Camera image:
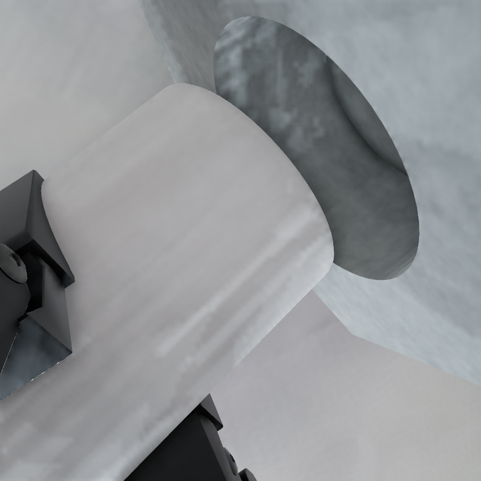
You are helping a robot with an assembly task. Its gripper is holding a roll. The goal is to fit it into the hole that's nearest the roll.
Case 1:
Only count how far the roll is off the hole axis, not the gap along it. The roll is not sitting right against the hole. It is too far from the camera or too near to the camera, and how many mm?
Too far from the camera, by 13.0 mm.
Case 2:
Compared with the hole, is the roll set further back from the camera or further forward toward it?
Further back
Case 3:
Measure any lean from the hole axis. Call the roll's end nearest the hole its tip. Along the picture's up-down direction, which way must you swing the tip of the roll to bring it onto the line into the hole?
Downward
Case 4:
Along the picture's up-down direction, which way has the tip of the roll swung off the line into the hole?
Upward
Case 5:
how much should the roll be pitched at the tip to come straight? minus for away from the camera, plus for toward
+2°
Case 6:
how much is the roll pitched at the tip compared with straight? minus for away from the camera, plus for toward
-2°
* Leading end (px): (246, 183)
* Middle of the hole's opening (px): (300, 163)
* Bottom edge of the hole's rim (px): (380, 280)
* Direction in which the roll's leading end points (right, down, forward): [0.71, -0.66, 0.25]
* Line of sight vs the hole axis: 65 degrees
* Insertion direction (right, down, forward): [0.78, -0.57, 0.23]
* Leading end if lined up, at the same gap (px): (277, 179)
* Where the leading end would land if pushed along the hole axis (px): (266, 170)
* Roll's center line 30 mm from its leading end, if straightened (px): (96, 288)
